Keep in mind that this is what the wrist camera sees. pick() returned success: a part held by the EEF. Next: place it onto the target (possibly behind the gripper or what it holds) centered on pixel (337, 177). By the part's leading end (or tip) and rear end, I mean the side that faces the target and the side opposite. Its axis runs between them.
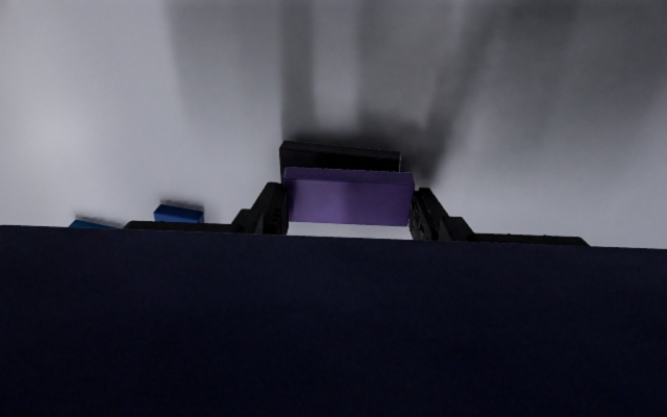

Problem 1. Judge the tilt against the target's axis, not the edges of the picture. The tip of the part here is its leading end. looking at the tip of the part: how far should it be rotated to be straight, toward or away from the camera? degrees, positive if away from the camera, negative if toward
+3.6°
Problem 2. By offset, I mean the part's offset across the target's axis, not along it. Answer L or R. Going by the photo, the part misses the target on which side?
R
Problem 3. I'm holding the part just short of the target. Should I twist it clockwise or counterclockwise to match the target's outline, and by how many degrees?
Counterclockwise, 2.6 degrees.
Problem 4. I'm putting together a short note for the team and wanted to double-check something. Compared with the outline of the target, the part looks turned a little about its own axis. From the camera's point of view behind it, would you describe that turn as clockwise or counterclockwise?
Clockwise
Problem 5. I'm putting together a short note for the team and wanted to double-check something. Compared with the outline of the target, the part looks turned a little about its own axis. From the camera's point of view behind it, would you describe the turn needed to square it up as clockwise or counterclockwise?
Counterclockwise
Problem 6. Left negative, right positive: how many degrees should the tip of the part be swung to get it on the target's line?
10.9°
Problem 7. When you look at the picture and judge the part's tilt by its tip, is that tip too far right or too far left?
The tip is too far left.
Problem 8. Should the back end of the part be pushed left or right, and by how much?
Left, 10.9°
